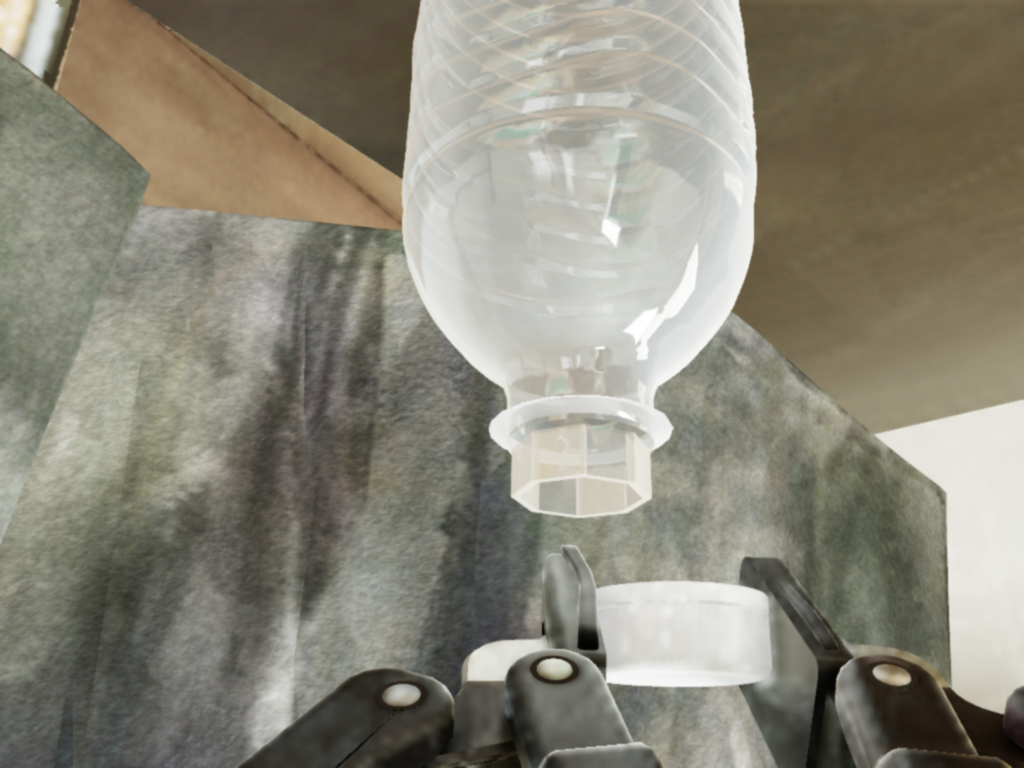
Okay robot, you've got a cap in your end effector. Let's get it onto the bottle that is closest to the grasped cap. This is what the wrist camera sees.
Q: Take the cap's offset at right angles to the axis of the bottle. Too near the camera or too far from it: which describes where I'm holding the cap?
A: Too near the camera.
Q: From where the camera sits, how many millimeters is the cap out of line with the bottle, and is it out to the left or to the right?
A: 14.1 mm, to the right
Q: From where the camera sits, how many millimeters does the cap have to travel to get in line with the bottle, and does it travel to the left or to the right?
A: 14.1 mm, to the left
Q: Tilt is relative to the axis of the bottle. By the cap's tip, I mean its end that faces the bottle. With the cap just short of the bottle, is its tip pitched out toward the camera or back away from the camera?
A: Out toward the camera
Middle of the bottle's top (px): (581, 497)
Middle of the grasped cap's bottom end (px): (672, 597)
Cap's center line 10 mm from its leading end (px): (675, 664)
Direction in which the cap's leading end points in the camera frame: [0.02, -0.93, 0.37]
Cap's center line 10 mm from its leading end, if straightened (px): (675, 663)
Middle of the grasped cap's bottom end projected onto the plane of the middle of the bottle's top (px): (667, 490)
